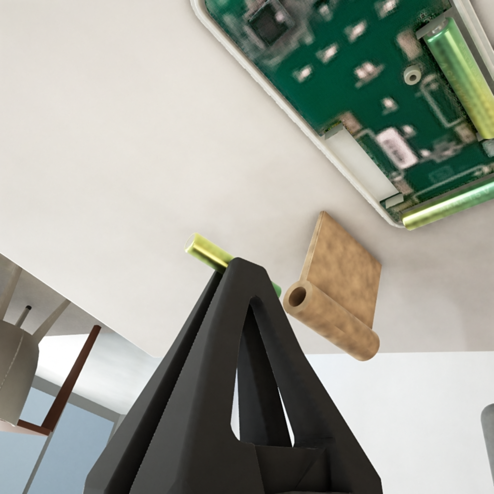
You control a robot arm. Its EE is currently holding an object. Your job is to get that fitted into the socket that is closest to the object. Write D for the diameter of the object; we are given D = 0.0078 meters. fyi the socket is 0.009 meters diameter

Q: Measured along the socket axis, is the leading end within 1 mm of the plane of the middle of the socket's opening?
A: no
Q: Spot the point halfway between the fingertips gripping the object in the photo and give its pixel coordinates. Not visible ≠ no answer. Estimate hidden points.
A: [240, 267]
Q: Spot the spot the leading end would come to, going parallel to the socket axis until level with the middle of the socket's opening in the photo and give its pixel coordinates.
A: [291, 306]
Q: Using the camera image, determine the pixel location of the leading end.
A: [276, 296]
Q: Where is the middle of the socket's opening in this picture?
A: [297, 296]
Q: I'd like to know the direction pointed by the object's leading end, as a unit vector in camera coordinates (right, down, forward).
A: [0.76, 0.51, 0.41]
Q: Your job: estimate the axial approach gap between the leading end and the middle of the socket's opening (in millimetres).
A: 9 mm
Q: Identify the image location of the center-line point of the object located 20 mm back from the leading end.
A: [237, 271]
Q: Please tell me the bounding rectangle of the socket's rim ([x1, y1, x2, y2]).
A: [288, 286, 306, 306]
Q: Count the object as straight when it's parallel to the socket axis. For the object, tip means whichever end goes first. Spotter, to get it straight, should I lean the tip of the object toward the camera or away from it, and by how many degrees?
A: Away from the camera, 5°
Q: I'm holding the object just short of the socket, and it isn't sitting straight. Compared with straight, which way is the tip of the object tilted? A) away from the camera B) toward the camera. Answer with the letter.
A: B
